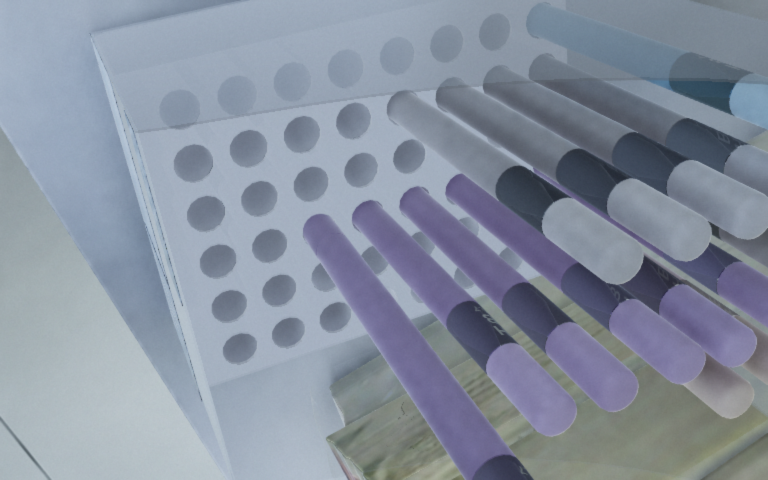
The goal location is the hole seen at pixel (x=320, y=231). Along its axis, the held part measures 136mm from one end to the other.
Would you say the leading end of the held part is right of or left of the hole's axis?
Left

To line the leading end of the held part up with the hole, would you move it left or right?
Right

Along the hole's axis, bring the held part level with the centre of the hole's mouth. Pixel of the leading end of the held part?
(307, 214)

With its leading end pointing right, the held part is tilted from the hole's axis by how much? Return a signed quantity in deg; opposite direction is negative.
+1

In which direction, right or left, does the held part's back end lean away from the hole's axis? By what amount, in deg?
Left, 1°

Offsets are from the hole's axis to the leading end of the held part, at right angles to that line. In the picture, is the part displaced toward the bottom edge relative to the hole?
No

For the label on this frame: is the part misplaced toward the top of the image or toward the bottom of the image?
Top

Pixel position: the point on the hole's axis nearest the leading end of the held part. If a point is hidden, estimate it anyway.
(331, 245)

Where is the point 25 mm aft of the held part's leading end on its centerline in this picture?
(349, 271)

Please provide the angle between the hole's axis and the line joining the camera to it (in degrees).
30°

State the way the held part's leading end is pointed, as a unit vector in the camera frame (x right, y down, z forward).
[-0.35, -0.41, 0.84]
